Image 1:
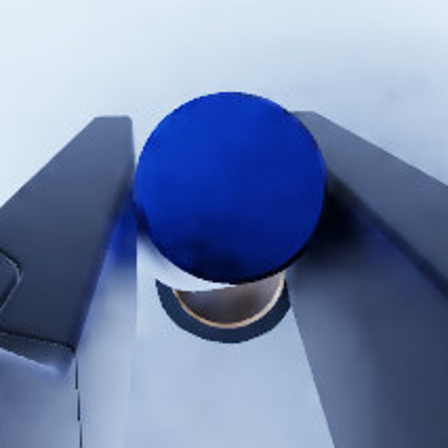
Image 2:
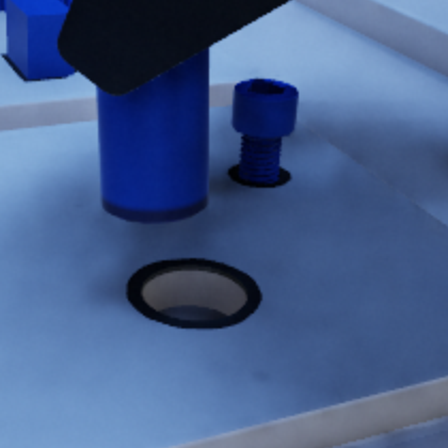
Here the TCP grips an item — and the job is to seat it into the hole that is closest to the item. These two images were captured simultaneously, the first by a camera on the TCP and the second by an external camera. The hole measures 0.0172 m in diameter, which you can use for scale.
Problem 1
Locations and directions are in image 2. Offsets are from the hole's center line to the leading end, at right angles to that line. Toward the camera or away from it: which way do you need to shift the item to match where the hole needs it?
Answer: Away

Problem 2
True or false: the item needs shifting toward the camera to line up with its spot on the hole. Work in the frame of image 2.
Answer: False

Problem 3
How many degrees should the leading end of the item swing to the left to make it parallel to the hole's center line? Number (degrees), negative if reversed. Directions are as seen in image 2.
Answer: 3

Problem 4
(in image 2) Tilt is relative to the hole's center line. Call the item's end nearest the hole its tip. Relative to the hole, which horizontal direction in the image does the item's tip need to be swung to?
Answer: Left

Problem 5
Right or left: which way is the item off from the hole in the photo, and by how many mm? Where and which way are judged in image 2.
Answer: Left, 7 mm

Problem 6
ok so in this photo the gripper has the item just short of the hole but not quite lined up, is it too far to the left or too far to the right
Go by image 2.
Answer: too far to the left

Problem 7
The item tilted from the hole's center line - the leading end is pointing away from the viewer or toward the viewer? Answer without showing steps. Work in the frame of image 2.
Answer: Toward

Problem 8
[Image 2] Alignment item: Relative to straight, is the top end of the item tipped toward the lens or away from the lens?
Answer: The top end is tipped 4° away from the lens.
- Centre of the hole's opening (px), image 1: (227, 271)
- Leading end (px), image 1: (193, 230)
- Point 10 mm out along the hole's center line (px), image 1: (229, 274)
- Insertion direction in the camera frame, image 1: [0.02, 0.14, 0.99]
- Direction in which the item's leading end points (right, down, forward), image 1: [-0.05, 0.21, 0.98]
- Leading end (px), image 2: (155, 204)
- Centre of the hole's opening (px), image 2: (194, 291)
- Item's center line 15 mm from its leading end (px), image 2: (152, 107)
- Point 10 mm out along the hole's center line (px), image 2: (197, 237)
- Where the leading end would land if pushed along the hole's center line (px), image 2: (151, 302)
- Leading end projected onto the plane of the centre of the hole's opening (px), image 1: (194, 230)

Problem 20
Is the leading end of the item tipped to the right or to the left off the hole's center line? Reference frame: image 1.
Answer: Left

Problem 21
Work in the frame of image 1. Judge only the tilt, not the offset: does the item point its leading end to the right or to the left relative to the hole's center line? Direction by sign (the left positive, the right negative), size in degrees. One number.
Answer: 4

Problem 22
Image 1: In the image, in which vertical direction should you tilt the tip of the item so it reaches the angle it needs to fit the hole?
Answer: Up

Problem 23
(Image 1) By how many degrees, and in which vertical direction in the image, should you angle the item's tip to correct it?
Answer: 4° up
